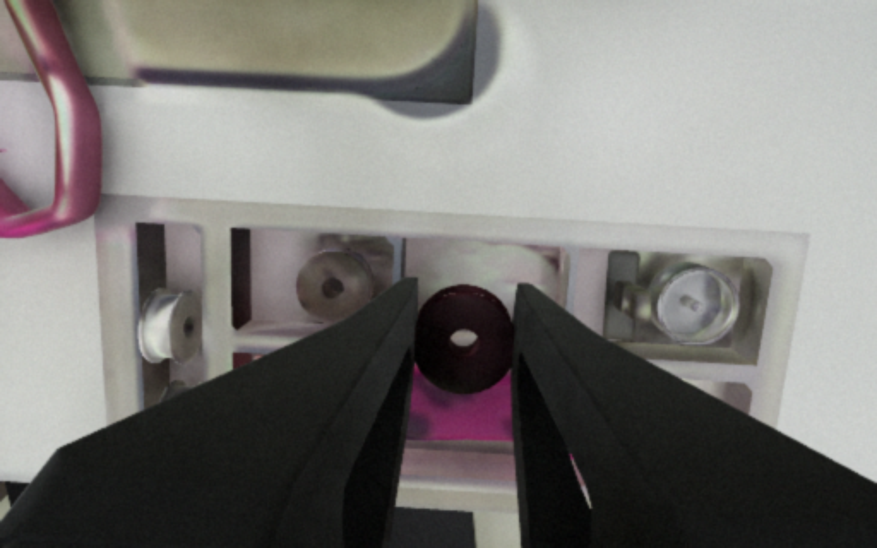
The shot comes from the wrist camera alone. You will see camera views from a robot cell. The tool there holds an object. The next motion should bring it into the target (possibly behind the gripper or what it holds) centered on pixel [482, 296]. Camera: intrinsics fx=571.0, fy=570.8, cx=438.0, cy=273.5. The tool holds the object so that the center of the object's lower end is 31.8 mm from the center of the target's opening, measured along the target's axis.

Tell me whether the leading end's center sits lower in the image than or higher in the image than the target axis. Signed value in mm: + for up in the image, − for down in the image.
-0.4
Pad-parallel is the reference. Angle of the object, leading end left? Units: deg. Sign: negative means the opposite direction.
1
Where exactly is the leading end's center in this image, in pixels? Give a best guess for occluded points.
[463, 332]
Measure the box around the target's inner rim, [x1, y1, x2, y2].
[397, 236, 572, 354]
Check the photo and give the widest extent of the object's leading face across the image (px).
98 px
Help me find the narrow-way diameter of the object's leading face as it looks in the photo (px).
94 px
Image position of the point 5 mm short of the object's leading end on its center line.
[463, 339]
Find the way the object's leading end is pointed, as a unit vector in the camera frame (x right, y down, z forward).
[0.03, -0.18, 0.98]
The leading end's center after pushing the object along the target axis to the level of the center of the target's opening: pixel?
[461, 298]
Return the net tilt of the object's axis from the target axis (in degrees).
0°
